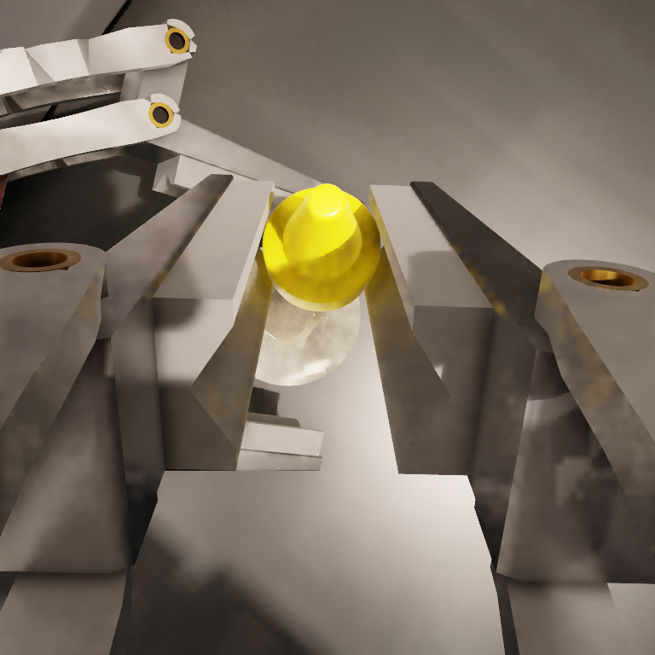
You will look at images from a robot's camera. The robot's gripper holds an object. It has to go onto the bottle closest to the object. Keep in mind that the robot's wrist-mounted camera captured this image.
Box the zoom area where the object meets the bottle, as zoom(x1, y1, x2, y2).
zoom(160, 80, 450, 370)
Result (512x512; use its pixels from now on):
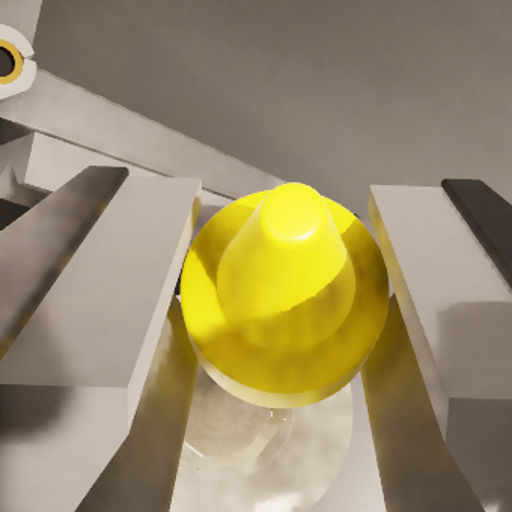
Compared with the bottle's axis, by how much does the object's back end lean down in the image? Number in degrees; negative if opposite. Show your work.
Leading end at [282, 315]
30 mm back along its center line: [292, 229]
If it were straight, that would be at [290, 272]
The difference has a component of 43.5 px up in the image
At about 12.77 px/mm, that's 43.5 / 12.77 = 3.4 mm
Its back end leans asin(3.4 / 30) = 7° that way, so its leading end points down in the image
=> -7
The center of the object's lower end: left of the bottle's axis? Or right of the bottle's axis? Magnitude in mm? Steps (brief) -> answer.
Leading end at [282, 315], bottle at [216, 400]
Gap along the axis ≈ 4.9 mm
Pushed straight on, it lands at [281, 320]
Its miss has a component of 65.3 px right
Scale that way ≈ 9.2 px/mm
Offset = 65.3 / 9.2 = 7.1 mm
=> Right, 7.1 mm
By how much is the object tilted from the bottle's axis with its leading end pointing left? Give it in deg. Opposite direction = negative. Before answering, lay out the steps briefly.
Leading end at [282, 315]
30 mm back along its center line: [292, 229]
If it were straight, that would be at [290, 272]
The difference has a component of 1.9 px right
At about 12.77 px/mm, that's 1.9 / 12.77 = 0.1 mm
Its back end leans asin(0.1 / 30) = 0° that way
=> 0
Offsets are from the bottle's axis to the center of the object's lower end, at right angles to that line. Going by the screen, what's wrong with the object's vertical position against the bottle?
It's high
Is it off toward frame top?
Yes
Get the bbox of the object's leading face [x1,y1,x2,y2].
[186, 222, 377, 409]
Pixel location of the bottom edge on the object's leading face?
[282, 409]
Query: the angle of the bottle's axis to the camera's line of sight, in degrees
3 degrees
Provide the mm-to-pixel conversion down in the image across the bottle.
9.2
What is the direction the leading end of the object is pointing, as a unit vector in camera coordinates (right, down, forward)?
[-0.04, 0.12, 0.99]
